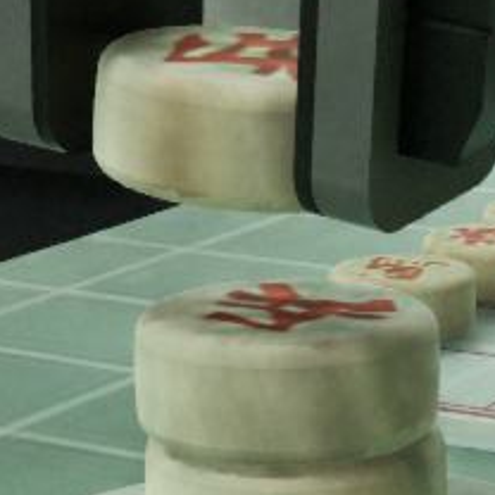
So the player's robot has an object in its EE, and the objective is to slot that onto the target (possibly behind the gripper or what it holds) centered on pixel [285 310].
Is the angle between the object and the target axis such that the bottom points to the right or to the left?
left

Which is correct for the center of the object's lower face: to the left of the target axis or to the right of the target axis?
left

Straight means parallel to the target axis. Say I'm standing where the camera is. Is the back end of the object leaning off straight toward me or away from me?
Toward

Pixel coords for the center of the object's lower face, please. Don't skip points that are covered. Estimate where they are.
[245, 175]

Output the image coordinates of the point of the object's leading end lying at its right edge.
[398, 187]

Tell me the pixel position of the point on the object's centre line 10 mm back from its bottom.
[254, 55]

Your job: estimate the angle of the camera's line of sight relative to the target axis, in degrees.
76.0°

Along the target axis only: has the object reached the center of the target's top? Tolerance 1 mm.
no

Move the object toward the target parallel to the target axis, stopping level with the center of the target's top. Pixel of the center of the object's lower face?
[248, 310]
